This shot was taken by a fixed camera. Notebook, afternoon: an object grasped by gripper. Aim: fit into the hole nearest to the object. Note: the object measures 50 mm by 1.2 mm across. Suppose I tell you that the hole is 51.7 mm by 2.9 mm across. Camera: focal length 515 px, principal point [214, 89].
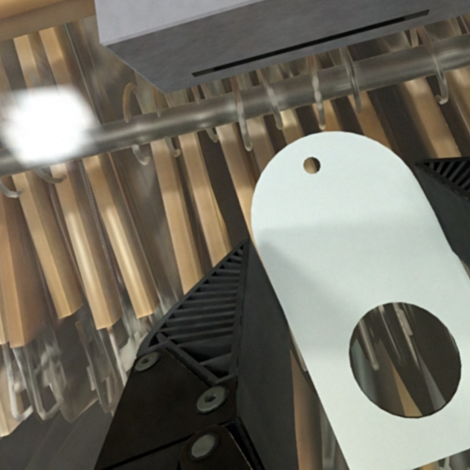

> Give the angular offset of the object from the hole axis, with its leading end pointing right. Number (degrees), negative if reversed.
-11
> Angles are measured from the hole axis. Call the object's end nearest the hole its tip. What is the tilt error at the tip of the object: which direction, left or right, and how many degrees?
Left, 11°
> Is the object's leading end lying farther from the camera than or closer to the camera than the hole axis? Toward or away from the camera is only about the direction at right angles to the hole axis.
Farther
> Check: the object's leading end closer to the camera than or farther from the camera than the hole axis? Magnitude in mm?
26.6 mm farther
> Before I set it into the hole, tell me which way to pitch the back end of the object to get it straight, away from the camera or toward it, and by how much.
Toward the camera by 3°
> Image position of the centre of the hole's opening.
[306, 44]
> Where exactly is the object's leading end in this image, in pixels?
[299, 139]
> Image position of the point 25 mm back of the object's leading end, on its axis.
[336, 217]
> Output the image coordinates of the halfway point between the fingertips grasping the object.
[346, 238]
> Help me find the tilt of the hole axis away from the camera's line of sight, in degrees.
69
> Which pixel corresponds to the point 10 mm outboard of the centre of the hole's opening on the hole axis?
[315, 79]
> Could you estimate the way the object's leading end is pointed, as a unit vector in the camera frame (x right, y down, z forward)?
[-0.38, -0.88, 0.30]
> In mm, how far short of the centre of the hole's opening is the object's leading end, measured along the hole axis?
19.0 mm
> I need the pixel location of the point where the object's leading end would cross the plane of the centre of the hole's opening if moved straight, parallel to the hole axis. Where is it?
[285, 81]
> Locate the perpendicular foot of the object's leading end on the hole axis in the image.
[324, 112]
